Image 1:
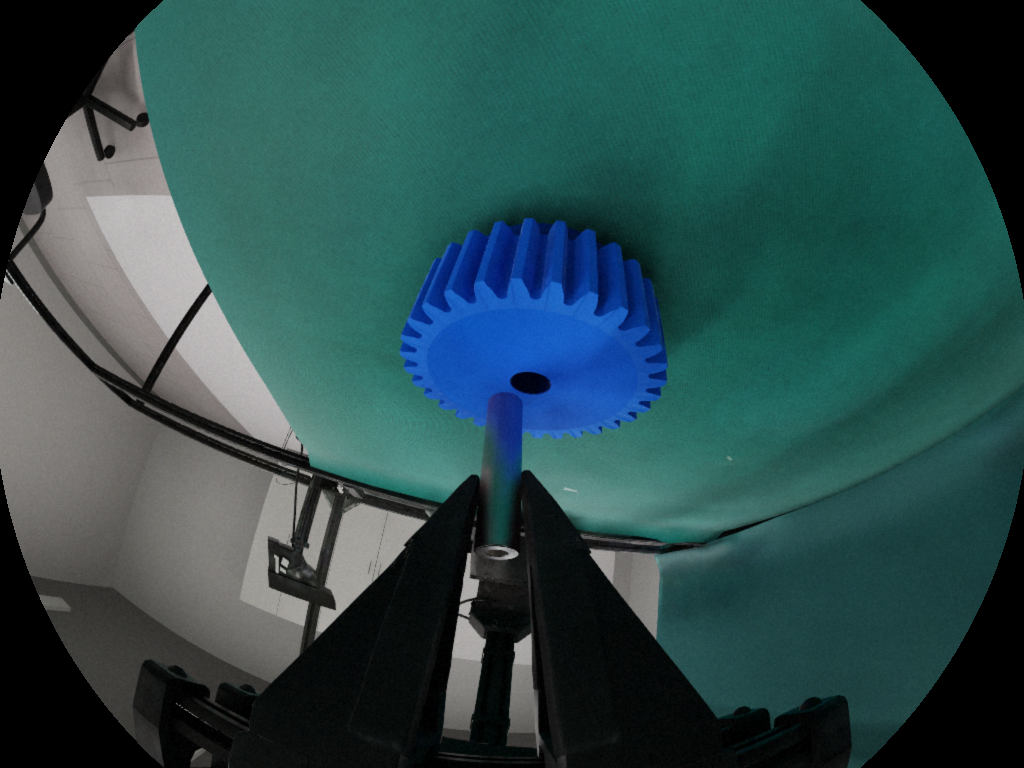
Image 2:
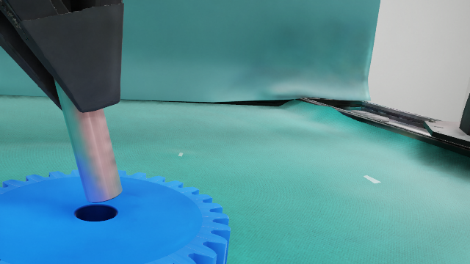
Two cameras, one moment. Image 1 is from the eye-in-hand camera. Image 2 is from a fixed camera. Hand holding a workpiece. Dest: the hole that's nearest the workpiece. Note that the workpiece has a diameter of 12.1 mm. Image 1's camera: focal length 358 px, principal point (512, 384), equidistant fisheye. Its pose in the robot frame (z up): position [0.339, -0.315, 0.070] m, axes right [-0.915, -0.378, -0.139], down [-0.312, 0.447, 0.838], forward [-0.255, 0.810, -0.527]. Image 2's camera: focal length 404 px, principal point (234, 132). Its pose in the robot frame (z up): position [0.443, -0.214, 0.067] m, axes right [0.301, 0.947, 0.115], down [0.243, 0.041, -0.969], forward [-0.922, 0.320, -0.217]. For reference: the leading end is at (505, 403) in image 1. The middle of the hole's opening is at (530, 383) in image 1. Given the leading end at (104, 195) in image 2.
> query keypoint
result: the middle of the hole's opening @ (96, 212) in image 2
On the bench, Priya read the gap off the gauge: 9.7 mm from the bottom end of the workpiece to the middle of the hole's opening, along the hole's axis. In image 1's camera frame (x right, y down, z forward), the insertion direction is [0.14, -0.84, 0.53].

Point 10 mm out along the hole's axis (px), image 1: (527, 408)
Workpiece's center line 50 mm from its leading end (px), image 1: (497, 541)
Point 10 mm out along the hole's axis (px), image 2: (97, 186)
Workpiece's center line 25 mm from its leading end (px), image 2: (87, 125)
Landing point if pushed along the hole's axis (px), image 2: (103, 221)
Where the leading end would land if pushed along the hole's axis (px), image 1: (509, 380)
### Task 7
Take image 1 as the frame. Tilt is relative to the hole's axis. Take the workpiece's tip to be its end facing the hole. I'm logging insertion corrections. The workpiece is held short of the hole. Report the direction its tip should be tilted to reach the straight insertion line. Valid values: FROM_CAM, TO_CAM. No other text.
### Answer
TO_CAM
